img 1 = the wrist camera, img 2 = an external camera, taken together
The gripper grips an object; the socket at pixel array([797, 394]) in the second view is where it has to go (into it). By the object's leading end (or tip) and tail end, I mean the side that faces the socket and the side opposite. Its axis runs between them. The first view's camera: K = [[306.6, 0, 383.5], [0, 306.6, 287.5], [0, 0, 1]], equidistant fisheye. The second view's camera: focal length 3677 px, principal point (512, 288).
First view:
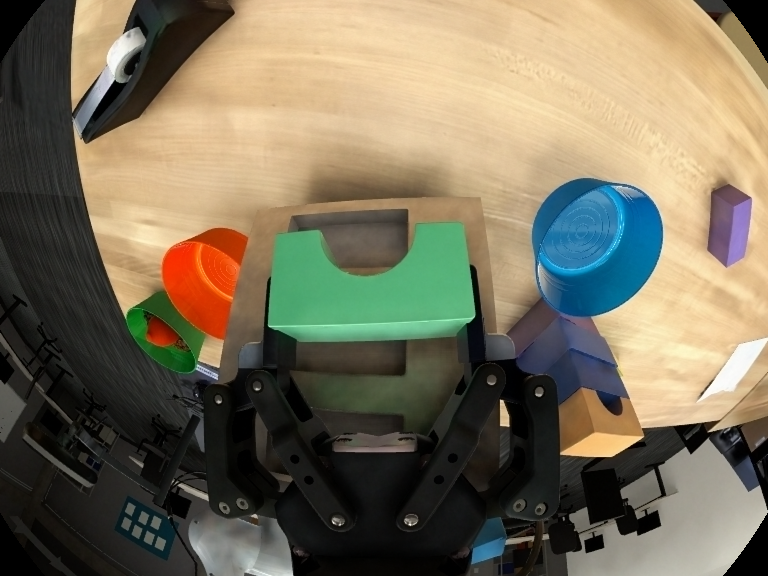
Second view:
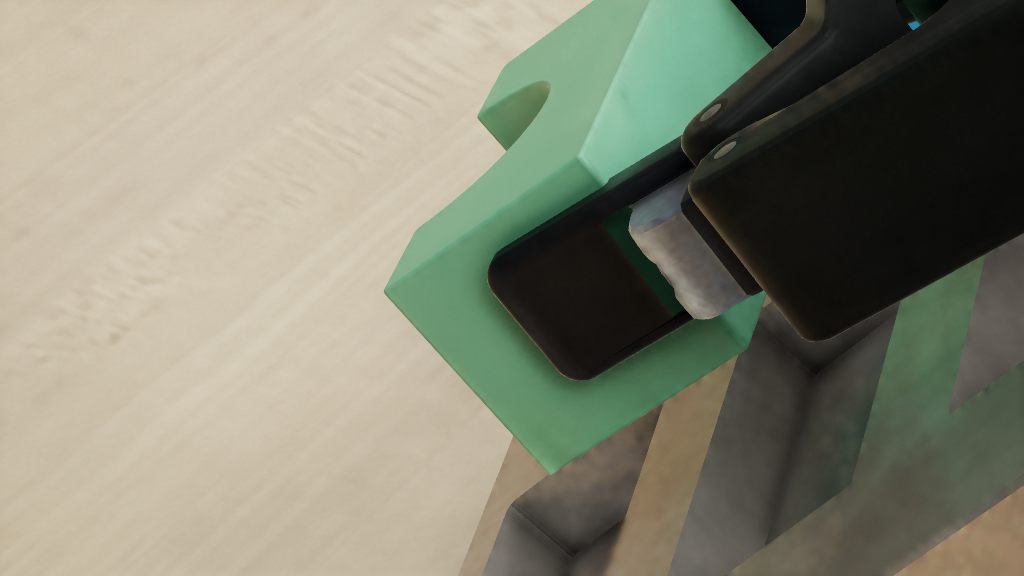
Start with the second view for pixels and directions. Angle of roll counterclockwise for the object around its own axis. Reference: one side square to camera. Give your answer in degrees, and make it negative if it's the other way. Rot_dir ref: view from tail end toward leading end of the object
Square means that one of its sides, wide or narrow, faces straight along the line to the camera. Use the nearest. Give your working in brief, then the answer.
Across its leading end, its midline runs from (604, 351) to (797, 224)
Square to the camera, that would run from (603, 374) to (795, 203)
So it's rolled about 27° clockwise
Answer: -27

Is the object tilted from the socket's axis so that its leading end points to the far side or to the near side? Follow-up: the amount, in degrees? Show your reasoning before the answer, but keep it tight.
If it were straight, the object would be seen about 74° from end-on
It's seen about 74° from end-on
Its tail end leans 74 - 74 = 0°
Answer: 0°

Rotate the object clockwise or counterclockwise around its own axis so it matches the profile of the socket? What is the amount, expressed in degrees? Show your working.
Across its leading end, its midline runs from (604, 351) to (797, 224)
Matched to the socket, that would run from (606, 347) to (795, 228)
So it's rolled about 4° counterclockwise
Answer: clockwise, 4°

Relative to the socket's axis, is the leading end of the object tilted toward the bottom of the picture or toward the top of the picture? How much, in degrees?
down, 6°

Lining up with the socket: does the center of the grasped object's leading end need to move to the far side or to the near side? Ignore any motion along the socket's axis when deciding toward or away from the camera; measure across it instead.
near side

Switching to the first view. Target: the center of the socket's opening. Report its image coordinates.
(332, 334)

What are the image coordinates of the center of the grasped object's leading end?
(376, 300)

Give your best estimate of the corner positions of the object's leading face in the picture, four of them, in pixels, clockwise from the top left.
(303, 267), (450, 259), (458, 337), (299, 342)

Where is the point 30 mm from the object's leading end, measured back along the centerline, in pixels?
(368, 279)

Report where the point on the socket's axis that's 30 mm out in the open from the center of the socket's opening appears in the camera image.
(312, 315)

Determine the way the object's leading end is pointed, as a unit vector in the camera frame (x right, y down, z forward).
[0.08, 0.31, 0.95]

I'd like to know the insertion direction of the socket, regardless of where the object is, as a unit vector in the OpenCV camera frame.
[0.13, 0.40, 0.91]

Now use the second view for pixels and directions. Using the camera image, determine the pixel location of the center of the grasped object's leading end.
(699, 289)

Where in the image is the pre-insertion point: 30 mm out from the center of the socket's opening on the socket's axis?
(646, 260)

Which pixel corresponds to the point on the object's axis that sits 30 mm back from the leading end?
(570, 144)

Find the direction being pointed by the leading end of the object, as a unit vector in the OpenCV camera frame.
[0.65, 0.72, 0.24]

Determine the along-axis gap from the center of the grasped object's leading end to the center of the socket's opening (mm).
13.6 mm

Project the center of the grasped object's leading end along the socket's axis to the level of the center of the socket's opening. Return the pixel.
(763, 346)

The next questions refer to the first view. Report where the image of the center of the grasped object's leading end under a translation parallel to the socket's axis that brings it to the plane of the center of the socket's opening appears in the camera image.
(380, 310)
